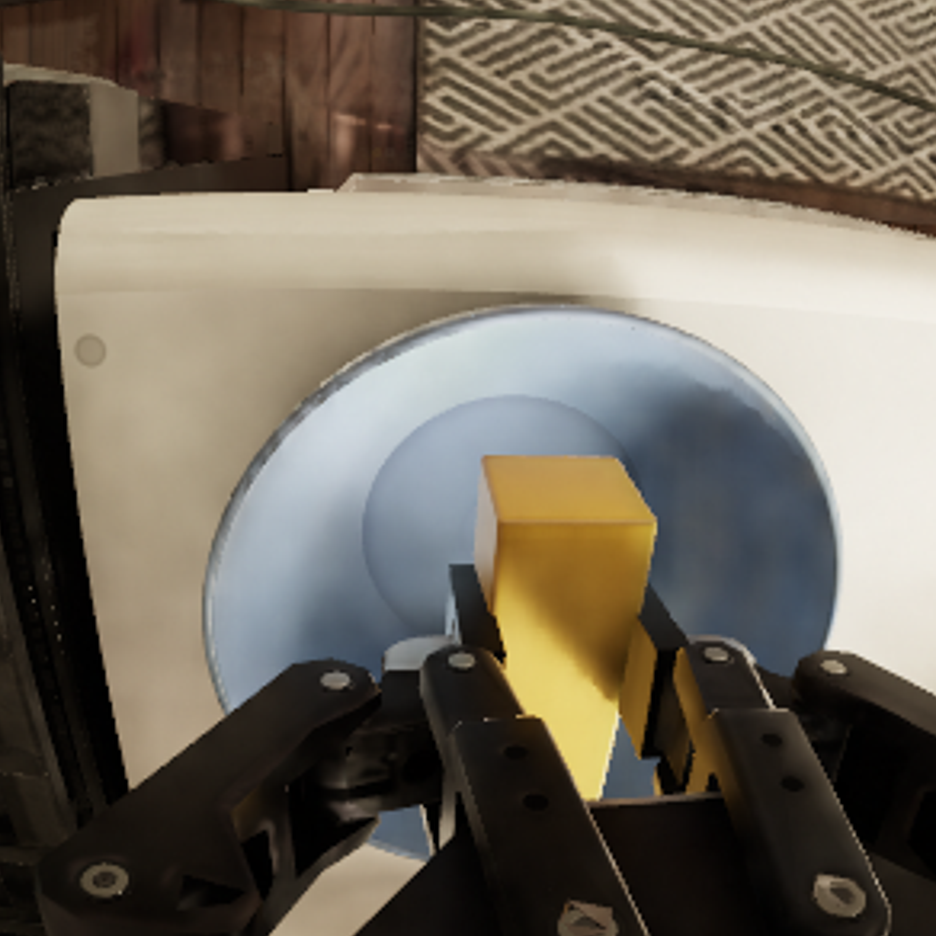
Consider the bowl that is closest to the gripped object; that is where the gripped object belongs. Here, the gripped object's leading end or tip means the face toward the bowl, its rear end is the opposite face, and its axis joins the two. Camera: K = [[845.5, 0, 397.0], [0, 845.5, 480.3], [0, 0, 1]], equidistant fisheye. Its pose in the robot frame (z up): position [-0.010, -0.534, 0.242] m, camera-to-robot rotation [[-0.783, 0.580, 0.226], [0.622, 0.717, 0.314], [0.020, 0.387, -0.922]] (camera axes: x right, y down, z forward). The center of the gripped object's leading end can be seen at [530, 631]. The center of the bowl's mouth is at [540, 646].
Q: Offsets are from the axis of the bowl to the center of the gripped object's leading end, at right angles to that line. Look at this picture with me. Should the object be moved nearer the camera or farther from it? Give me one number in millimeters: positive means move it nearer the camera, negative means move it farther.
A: -22.6 mm
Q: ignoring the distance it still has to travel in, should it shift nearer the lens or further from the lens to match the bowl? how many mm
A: further from the lens, 22.6 mm
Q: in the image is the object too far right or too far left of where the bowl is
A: too far left
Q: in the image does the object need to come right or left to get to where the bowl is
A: right
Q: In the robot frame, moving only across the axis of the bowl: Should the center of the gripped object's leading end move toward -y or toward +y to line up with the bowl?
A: +y
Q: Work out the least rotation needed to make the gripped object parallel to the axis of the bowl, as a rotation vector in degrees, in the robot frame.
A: [2, -1, 0]
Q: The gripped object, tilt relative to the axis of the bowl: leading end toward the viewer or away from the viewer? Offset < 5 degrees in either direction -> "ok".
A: ok
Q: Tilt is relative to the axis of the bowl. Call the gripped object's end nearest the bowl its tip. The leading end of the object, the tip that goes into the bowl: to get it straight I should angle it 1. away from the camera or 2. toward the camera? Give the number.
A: 1
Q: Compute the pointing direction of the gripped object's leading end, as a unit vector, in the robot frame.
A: [-0.02, -0.03, -1.00]
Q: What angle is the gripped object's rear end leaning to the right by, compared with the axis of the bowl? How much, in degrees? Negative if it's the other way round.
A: -1
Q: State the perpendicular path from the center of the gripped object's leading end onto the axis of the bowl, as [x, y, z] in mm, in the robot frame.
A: [6.6, 21.6, 0.0]
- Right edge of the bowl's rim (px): [837, 547]
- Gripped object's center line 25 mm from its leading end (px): [550, 706]
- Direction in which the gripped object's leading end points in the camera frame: [-0.02, -0.42, 0.91]
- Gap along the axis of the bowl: 0.0252 m
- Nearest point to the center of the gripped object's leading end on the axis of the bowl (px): [558, 707]
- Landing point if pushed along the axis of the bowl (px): [513, 574]
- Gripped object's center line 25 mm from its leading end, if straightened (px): [550, 703]
